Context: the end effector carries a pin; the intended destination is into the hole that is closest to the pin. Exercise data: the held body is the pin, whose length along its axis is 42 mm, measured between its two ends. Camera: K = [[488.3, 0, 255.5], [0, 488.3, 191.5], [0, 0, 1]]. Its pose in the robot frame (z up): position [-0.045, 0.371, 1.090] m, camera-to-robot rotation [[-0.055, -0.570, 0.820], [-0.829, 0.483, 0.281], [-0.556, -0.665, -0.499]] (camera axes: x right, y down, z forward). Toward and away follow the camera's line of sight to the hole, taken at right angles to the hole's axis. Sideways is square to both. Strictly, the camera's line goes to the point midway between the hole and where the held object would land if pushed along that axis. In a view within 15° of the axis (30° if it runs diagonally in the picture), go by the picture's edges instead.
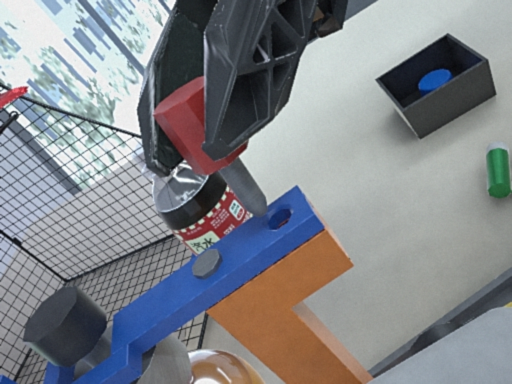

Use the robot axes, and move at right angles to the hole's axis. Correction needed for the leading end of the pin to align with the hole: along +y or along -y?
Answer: -y
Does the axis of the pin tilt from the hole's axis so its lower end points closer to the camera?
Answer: yes
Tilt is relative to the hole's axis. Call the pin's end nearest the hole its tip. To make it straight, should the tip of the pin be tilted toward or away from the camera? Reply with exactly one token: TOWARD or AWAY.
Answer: AWAY
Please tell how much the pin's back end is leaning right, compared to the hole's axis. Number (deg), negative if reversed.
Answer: +5
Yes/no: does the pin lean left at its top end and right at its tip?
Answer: no
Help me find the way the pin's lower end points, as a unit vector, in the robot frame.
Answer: [-0.12, 0.06, -0.99]
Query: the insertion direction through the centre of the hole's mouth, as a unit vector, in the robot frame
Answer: [0.00, 0.00, -1.00]
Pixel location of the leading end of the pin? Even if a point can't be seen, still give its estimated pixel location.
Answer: [262, 213]
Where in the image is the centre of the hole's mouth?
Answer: [277, 217]
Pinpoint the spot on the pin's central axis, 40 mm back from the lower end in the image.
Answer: [185, 100]
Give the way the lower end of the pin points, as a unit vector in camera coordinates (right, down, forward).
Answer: [0.51, 0.75, 0.42]
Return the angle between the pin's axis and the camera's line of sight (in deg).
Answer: 63°
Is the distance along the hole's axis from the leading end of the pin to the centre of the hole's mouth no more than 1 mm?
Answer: no
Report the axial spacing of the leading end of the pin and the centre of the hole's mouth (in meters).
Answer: 0.0046 m
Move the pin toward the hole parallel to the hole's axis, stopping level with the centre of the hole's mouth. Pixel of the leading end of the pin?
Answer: [270, 223]
